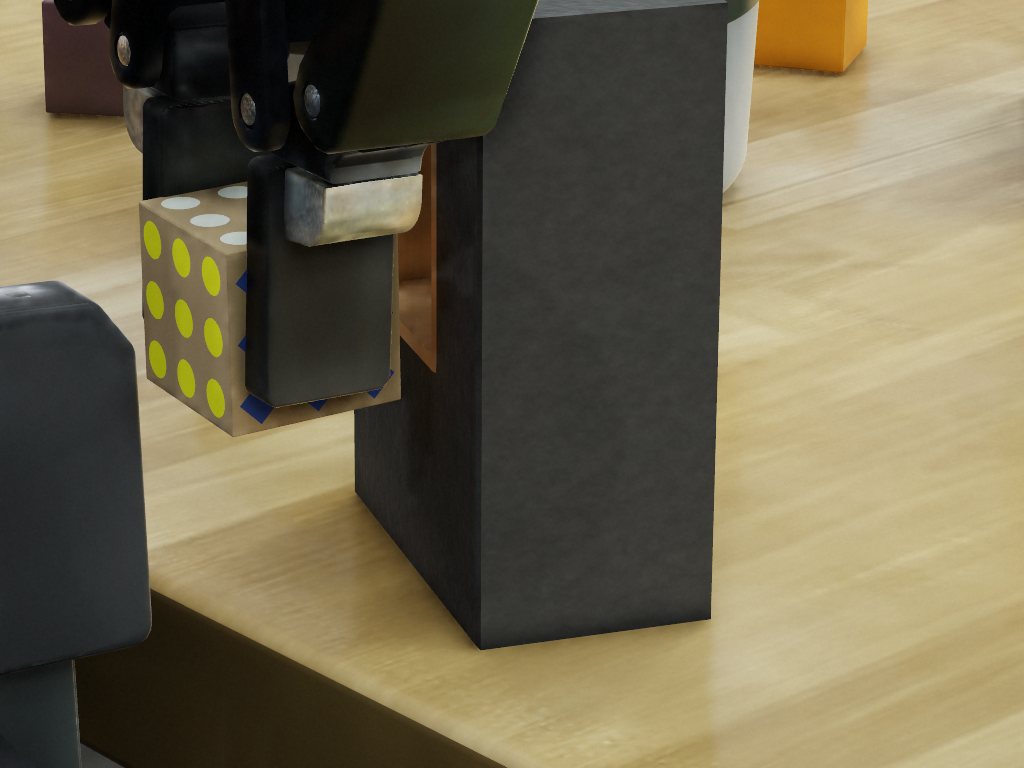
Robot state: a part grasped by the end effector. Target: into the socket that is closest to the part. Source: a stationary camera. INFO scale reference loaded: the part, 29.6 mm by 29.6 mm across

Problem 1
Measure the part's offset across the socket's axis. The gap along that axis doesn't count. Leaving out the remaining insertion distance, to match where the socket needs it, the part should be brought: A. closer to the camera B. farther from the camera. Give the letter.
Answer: B
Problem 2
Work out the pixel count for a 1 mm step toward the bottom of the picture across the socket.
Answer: 6.3
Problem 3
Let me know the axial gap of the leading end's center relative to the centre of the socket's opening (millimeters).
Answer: 10 mm
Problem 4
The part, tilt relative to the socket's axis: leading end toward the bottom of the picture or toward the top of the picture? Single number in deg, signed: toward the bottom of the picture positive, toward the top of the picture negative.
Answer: -5
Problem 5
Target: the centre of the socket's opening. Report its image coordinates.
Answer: [398, 216]
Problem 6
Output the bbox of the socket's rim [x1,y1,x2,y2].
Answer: [366, 82, 431, 354]
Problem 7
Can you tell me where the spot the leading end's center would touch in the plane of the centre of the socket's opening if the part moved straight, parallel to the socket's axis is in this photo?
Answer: [418, 276]
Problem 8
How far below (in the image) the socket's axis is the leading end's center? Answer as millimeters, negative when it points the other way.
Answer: 10
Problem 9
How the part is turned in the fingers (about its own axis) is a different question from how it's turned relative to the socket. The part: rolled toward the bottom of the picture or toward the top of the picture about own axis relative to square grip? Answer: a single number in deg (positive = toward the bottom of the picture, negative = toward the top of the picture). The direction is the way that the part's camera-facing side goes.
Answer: 0
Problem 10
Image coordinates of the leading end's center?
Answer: [354, 283]
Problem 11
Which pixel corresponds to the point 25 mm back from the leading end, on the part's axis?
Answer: [210, 313]
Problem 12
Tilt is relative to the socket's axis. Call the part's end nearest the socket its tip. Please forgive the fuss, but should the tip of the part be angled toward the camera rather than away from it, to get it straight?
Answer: Yes
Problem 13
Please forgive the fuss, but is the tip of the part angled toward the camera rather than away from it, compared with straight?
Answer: No
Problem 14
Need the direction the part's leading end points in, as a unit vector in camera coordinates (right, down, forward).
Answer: [0.85, -0.20, 0.49]
